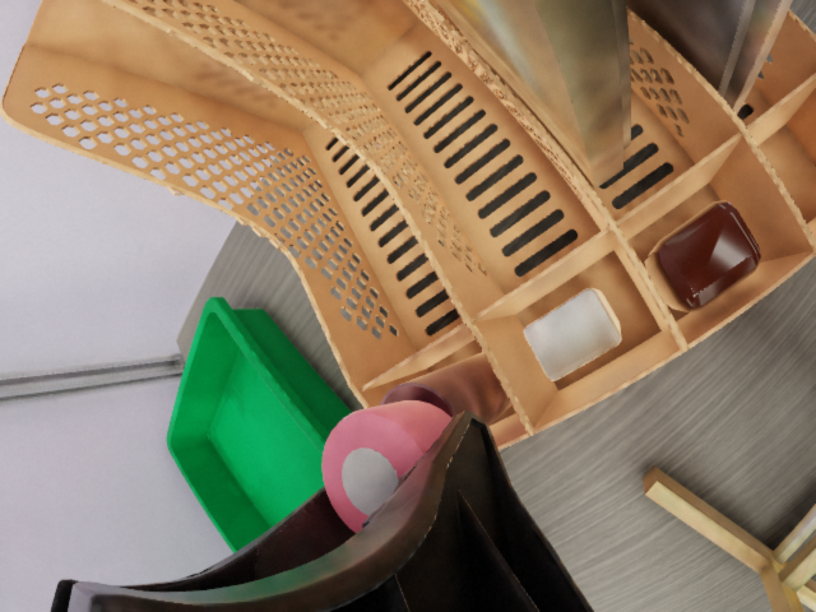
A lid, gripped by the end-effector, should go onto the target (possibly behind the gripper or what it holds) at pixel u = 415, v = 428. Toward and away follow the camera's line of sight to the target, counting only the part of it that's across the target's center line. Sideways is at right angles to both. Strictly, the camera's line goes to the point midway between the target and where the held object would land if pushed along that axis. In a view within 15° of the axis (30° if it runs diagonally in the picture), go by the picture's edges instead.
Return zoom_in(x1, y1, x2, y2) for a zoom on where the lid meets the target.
zoom_in(350, 250, 660, 560)
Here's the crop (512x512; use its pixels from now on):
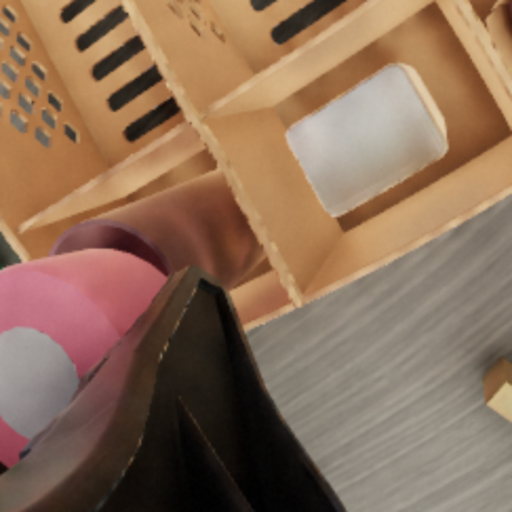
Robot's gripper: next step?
Tilt the lid's back end 6.8° down in the image, pivoting on its leading end. Shift the lid 11 mm up in the image and 14 mm away from the camera. Then slide it straight on.
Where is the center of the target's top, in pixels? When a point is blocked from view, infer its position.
(107, 295)
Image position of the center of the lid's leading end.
(107, 352)
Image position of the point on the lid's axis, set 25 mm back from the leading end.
(31, 385)
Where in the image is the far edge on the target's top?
(57, 329)
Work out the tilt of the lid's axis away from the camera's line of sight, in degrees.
36.1°
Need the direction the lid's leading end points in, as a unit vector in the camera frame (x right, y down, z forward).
[0.55, 0.08, 0.83]
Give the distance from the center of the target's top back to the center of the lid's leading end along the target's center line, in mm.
33 mm
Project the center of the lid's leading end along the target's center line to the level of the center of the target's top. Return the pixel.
(171, 304)
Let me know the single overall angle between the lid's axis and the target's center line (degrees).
7.0°
